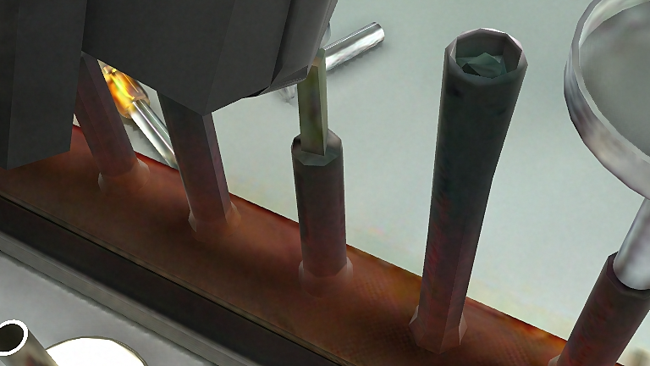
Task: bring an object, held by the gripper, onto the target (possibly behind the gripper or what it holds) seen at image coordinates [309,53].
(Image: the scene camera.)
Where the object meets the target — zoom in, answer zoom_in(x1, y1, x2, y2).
zoom_in(240, 0, 340, 100)
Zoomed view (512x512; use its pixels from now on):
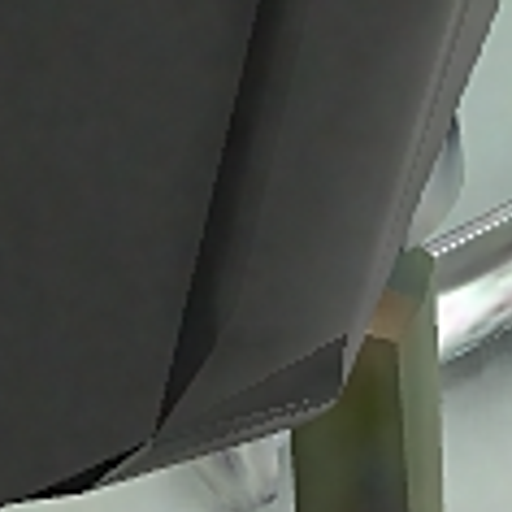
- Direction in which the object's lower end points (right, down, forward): [0.12, 0.50, 0.86]
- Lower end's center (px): (343, 175)
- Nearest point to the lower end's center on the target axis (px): (346, 167)
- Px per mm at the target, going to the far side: 13.4
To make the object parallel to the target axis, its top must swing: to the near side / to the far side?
Far side
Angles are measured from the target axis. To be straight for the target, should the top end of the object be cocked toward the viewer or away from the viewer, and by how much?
Away from the viewer, 5.8°
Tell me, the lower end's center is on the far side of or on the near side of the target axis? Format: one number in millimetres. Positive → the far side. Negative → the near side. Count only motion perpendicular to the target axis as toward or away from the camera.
-1
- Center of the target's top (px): (356, 275)
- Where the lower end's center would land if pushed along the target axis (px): (353, 282)
